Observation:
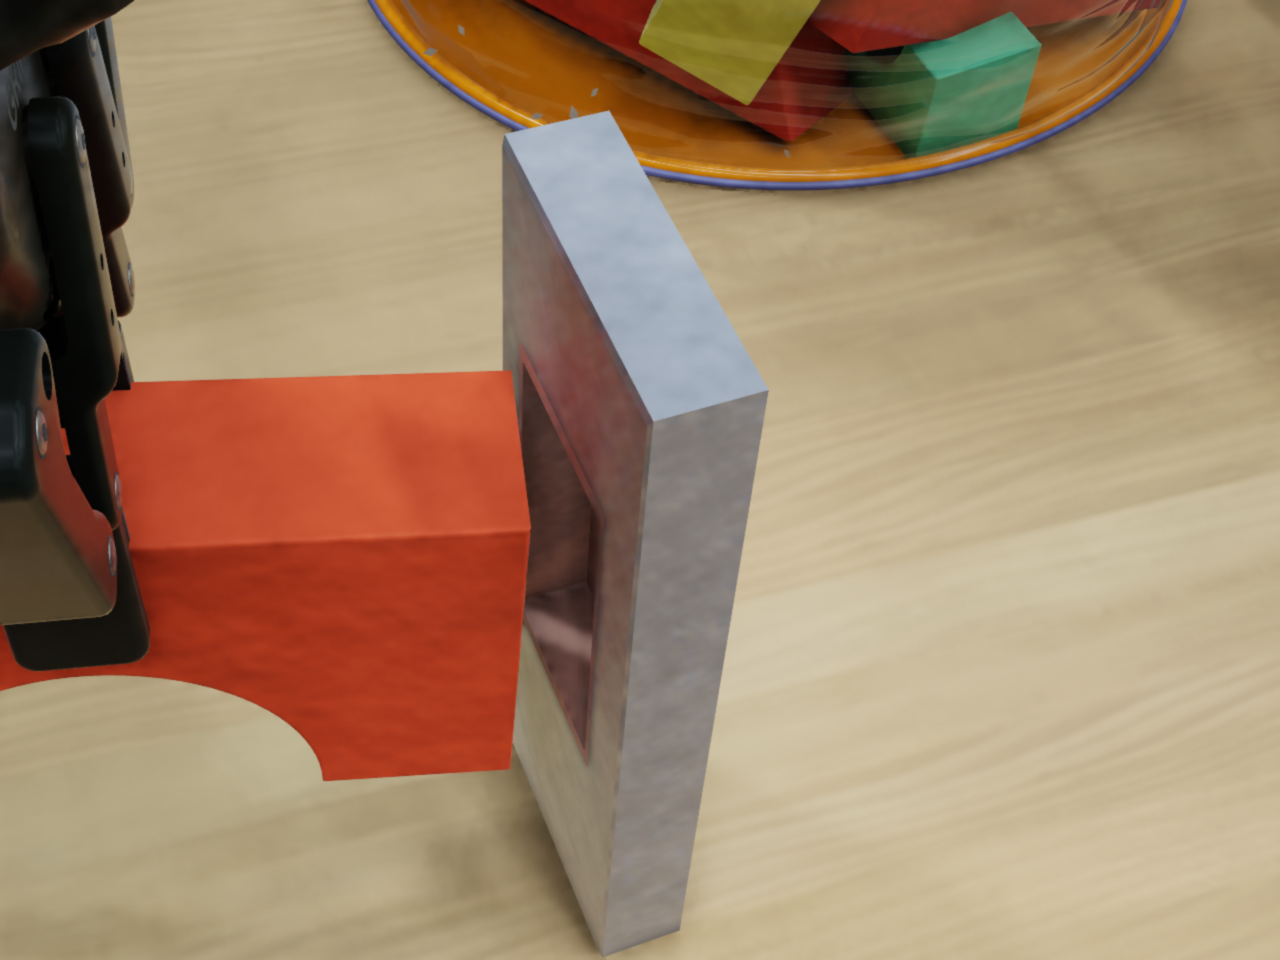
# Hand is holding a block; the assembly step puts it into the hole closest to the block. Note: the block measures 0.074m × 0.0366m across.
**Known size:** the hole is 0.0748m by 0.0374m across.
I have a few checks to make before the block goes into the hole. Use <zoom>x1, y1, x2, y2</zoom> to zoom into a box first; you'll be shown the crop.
<zoom>40, 330, 660, 950</zoom>
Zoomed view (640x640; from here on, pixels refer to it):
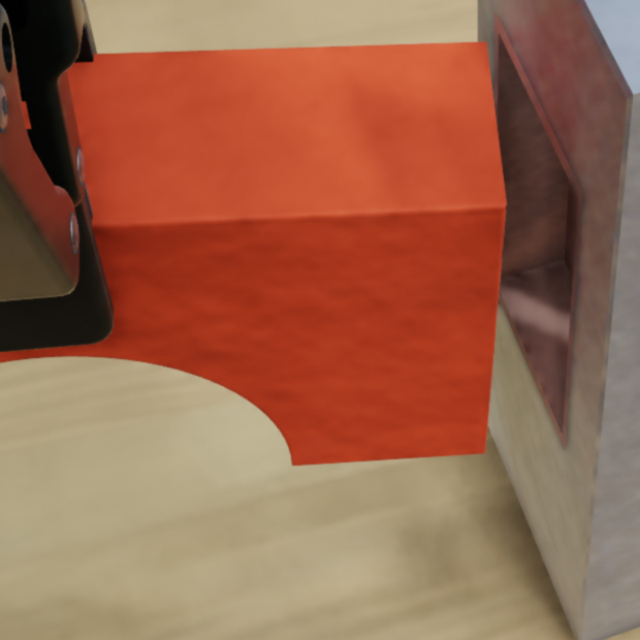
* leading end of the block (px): (486, 257)
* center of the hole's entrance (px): (532, 244)
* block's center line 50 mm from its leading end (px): (200, 270)
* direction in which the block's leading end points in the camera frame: [0.99, -0.04, 0.16]
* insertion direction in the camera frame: [0.93, -0.26, 0.27]
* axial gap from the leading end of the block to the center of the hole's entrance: 9 mm
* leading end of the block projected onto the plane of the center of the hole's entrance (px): (532, 243)
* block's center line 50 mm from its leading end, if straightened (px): (210, 337)
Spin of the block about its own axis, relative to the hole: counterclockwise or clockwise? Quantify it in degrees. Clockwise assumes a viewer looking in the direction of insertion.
counterclockwise, 2°
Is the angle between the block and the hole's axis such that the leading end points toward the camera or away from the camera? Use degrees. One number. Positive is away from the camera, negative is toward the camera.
-6
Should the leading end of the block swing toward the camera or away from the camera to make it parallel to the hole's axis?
away
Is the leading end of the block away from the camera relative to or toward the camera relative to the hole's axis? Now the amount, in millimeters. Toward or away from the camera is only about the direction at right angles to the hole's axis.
0 mm
